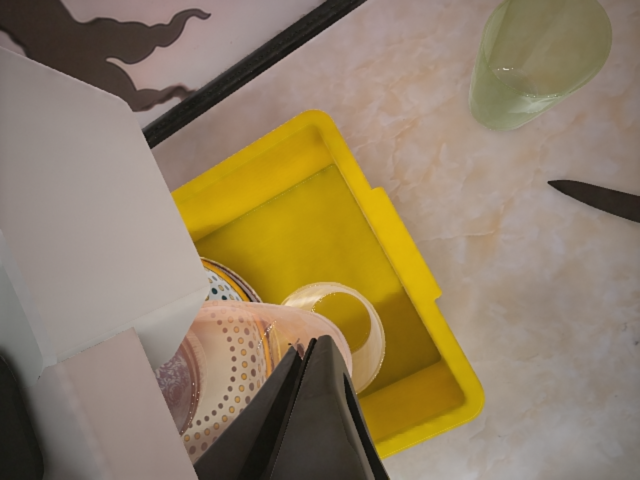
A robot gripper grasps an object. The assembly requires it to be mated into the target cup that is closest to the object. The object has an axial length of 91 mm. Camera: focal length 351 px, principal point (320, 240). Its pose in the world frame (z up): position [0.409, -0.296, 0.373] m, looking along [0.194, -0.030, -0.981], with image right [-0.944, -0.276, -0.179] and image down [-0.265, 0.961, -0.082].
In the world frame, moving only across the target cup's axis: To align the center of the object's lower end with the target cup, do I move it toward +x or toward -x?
-x
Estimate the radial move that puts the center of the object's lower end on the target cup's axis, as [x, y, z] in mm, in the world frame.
[-5.7, -6.8, 0.0]
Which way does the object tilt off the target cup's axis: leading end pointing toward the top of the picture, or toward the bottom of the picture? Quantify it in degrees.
down, 1.6°
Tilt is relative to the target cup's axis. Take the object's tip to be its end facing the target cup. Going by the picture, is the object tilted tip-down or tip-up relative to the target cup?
tip-down
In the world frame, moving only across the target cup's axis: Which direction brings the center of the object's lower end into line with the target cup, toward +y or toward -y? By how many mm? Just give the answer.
-y, 6.8 mm
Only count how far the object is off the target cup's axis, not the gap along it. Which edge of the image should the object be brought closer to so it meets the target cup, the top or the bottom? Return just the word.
top
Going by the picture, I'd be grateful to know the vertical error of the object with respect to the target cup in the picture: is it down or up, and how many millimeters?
Down, 4.9 mm
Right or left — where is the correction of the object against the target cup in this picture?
Right
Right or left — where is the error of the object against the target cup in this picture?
Left
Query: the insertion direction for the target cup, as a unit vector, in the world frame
[0.00, 0.00, -1.00]
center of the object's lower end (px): (302, 361)
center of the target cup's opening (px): (325, 341)
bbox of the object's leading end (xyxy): [257, 310, 352, 415]
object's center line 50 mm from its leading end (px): (265, 385)
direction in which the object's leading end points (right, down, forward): [0.31, 0.11, 0.95]
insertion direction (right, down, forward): [0.18, 0.08, 0.98]
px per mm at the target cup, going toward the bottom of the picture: 1.4
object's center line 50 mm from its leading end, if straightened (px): (278, 389)
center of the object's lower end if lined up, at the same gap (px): (314, 354)
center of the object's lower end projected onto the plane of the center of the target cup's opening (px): (315, 347)
